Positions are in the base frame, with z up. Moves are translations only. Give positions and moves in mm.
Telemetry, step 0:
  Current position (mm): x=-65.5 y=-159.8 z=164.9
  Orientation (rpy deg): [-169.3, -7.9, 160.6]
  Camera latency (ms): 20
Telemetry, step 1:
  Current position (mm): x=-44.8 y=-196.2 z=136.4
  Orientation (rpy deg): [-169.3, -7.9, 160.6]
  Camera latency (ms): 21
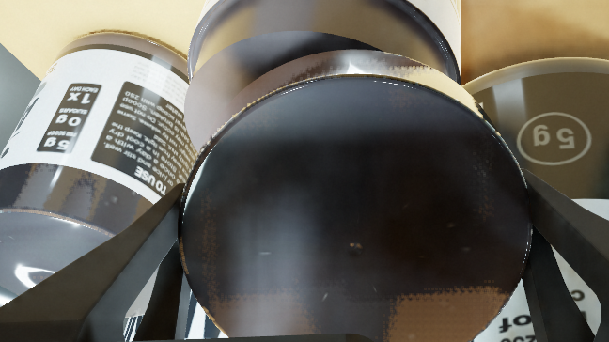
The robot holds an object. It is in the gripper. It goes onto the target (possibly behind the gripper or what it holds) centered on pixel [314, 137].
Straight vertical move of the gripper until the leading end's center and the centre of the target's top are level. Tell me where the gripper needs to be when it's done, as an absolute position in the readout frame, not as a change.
x=-44.8 y=-196.2 z=111.2
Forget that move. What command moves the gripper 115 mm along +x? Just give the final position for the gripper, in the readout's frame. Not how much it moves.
x=70.2 y=-196.2 z=136.4
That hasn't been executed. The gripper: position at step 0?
x=-65.5 y=-159.8 z=164.9
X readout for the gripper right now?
-44.8
